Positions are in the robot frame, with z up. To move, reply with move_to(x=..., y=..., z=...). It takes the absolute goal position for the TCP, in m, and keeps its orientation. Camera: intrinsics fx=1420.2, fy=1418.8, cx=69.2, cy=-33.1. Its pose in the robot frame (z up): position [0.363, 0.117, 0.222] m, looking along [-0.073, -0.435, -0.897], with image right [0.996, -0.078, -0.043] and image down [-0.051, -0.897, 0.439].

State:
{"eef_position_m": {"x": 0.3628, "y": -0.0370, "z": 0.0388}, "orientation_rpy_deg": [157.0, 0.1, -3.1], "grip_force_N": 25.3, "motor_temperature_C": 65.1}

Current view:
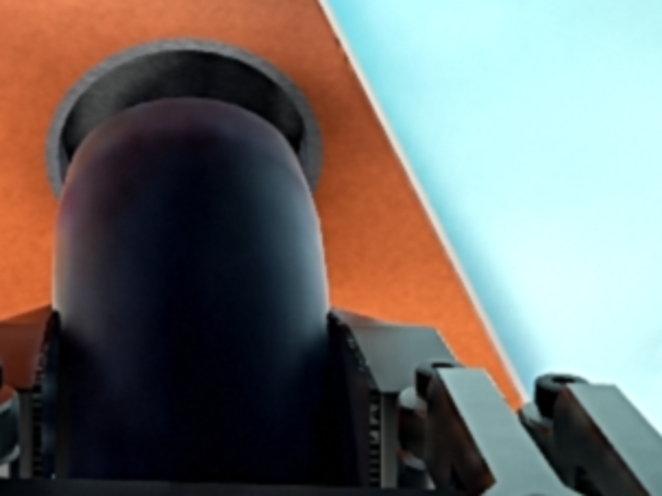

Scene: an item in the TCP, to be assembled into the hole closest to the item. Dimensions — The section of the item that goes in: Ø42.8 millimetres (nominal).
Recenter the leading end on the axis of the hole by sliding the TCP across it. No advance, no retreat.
move_to(x=0.3629, y=-0.0341, z=0.0388)
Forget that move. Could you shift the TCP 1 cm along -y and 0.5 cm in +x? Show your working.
Now at {"x": 0.3628, "y": -0.0370, "z": 0.0388}
Move by {"x": 0.0050, "y": -0.0100, "z": 0.0000}
x: 0.3628 + 0.0050 = 0.3678
y: -0.0370 - 0.0100 = -0.0470
z: 0.0388 + 0.0000 = 0.0388
Answer: move_to(x=0.3678, y=-0.0470, z=0.0388)
